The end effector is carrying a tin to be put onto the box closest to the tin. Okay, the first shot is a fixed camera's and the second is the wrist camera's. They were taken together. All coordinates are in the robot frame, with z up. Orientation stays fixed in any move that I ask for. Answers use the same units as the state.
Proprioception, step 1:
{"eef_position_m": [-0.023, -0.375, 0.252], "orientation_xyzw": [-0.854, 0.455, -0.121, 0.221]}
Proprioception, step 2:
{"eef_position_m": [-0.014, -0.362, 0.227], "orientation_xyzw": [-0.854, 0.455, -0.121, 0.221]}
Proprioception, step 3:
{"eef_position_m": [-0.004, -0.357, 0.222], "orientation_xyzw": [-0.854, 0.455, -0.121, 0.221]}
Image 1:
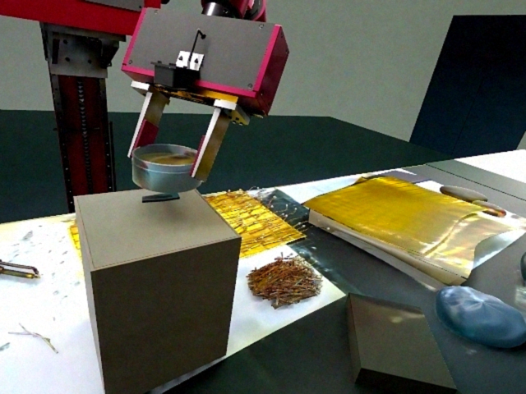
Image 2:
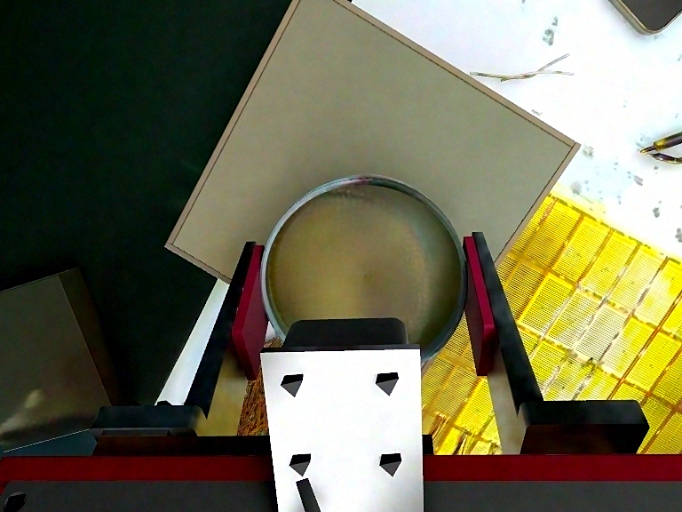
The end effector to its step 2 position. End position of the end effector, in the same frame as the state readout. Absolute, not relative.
[-0.014, -0.362, 0.227]

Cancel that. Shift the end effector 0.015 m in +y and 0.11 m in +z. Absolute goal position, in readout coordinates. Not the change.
[-0.004, -0.342, 0.332]
